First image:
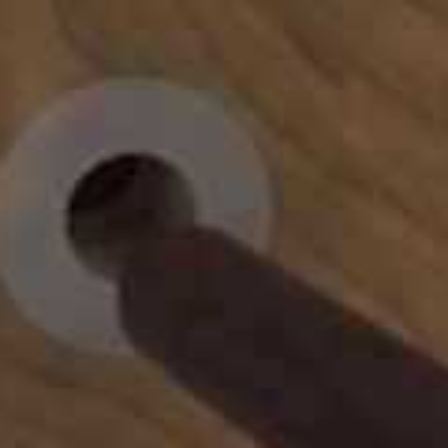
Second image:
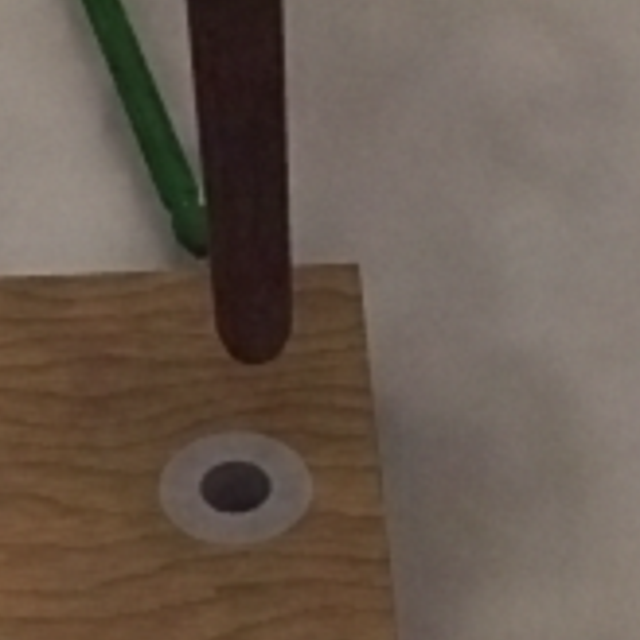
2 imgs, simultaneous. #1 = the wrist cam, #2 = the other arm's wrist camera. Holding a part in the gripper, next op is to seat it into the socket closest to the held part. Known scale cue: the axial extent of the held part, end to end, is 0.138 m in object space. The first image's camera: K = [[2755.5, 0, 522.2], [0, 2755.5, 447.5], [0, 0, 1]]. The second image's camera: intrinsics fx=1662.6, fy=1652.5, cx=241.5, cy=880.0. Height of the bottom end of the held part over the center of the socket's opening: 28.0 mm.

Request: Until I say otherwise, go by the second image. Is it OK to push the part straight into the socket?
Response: No. Tilt the part's rear end 6° further from the camera, pivoting on its leading end. Shift the part 3.5 mm to the left and 0.8 mm nearer to the camera. Then push it straight in.
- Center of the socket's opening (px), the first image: (132, 219)
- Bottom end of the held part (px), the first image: (172, 286)
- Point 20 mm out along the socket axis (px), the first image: (186, 283)
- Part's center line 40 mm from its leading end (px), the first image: (379, 428)
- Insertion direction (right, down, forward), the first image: [-0.33, -0.32, 0.89]
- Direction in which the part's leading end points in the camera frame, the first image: [-0.43, -0.27, 0.86]
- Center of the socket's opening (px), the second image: (235, 487)
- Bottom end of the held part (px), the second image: (255, 342)
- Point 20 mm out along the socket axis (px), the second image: (232, 390)
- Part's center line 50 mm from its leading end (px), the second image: (236, 36)
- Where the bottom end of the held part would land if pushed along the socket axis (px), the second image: (257, 482)
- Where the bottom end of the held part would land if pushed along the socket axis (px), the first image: (97, 195)

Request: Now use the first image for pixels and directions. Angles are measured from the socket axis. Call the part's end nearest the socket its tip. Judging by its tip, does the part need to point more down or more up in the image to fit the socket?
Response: up

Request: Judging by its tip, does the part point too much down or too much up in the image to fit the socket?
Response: down
